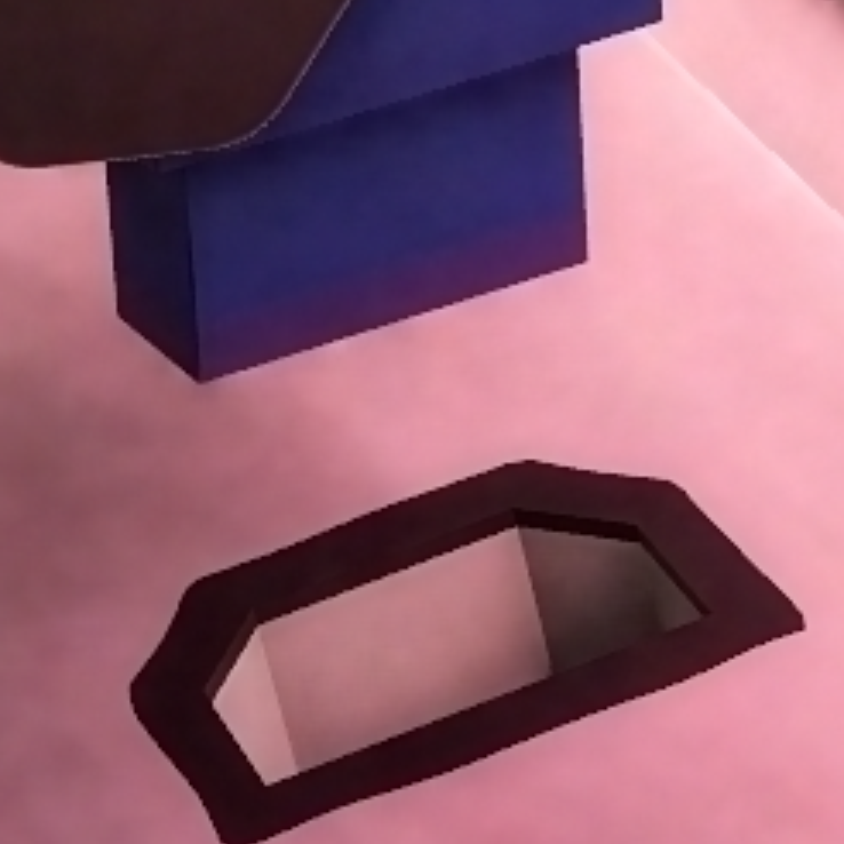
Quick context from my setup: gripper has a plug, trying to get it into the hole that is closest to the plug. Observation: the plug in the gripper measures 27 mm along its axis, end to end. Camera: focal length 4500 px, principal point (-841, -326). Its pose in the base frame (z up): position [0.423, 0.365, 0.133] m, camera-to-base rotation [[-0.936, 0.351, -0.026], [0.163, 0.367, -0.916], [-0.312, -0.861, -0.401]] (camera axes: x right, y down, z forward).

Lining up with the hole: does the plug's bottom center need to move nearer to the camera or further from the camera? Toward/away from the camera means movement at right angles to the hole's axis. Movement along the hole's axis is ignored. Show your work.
Bottom at (337, 277), hole at (434, 626)
Gap along the axis ≈ 16.0 mm
Pushed straight in, it lands at (420, 602)
Its miss has a component of 26.1 px further from the camera
Scale that way ≈ 16.56 px/mm
Offset = 26.1 / 16.56 = 1.6 mm
Answer: nearer
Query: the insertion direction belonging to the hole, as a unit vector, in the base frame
[0.00, 0.00, -1.00]
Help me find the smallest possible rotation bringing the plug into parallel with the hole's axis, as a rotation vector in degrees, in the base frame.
[-2, 11, 0]
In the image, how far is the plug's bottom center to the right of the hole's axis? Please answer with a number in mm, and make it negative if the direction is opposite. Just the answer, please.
-0.3
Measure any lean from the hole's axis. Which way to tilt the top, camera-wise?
Toward the camera.
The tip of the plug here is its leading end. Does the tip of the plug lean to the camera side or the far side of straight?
It leans to the camera side, by 5°.
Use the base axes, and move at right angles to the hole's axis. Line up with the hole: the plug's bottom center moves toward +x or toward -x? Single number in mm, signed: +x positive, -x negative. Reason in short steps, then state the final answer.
Move to the right ≈ 0.3 mm, along [-0.96, 0.26, 0.00]
Move further from the camera ≈ -1.6 mm, along [-0.26, -0.96, 0.00]
x: 0.3 × -0.96 + -1.6 × -0.26 = 0.1 mm
Answer: 0.1
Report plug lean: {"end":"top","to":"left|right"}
{"end":"top","to":"right"}
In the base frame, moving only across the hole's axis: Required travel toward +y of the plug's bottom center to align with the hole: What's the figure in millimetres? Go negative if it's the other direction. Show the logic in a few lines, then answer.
Move to the right ≈ 0.3 mm, along [-0.96, 0.26, 0.00]
Move further from the camera ≈ -1.6 mm, along [-0.26, -0.96, 0.00]
y: 0.3 × 0.26 + -1.6 × -0.96 = 1.6 mm
Answer: 1.6
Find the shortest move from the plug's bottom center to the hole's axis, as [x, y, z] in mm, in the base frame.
[0.1, 1.6, 0.0]
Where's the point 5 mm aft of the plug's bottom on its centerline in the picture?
(331, 161)
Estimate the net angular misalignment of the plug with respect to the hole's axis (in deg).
11 degrees
